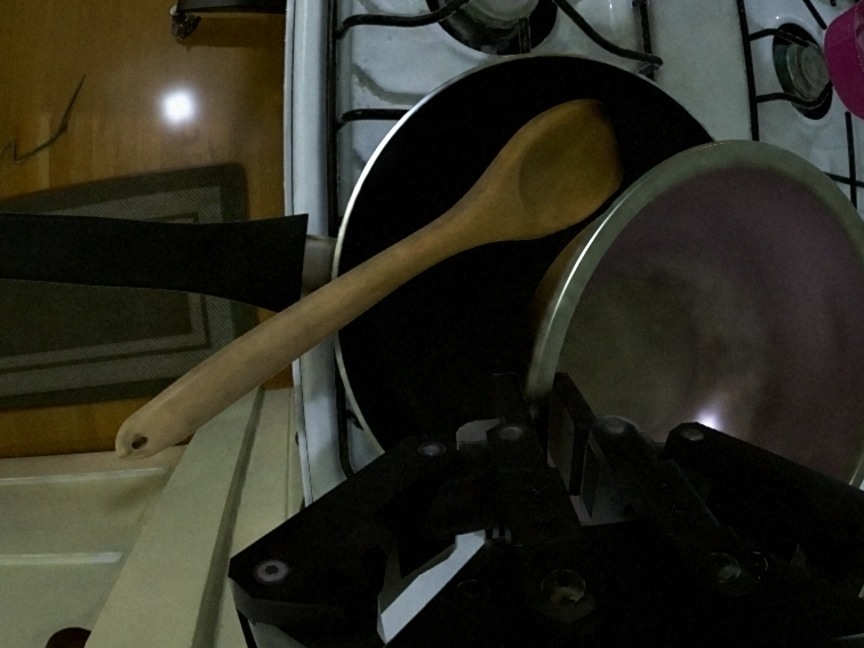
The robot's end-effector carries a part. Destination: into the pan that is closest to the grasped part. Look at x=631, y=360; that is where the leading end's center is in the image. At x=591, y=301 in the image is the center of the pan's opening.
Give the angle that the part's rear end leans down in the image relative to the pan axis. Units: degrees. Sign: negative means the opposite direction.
-0.1
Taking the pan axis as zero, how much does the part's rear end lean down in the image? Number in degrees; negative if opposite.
-0.1
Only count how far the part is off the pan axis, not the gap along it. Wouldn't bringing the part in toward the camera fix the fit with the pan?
Yes
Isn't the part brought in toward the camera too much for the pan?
No
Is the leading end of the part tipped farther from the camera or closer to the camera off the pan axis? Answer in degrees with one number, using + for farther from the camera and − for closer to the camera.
3.1
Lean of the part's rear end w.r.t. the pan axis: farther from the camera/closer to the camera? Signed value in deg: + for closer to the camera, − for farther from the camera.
3.1
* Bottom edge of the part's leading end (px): x=607, y=448
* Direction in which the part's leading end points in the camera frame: [-0.20, -0.15, 0.97]
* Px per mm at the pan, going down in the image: 1.9
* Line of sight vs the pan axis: 30.8 degrees
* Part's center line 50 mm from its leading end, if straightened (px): x=698, y=382
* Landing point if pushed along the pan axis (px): x=596, y=349
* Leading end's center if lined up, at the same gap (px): x=626, y=307
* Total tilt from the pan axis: 3.1 degrees
